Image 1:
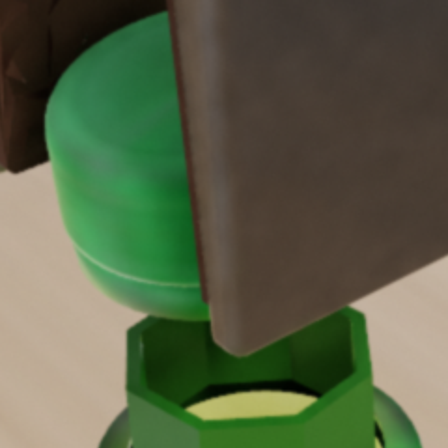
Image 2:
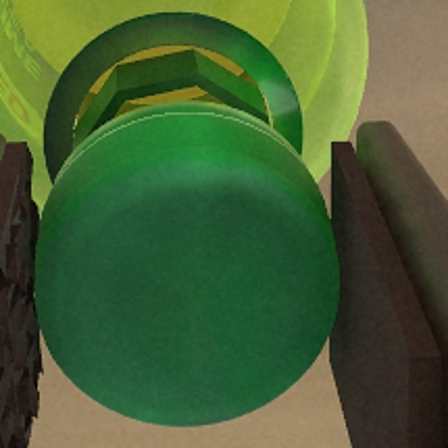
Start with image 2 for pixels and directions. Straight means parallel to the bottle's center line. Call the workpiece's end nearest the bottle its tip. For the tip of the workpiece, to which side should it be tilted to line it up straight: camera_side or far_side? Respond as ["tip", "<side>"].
["tip", "far_side"]

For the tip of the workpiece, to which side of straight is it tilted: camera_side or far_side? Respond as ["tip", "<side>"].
["tip", "camera_side"]

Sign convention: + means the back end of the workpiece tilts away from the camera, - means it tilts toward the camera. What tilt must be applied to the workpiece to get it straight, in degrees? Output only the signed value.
-5
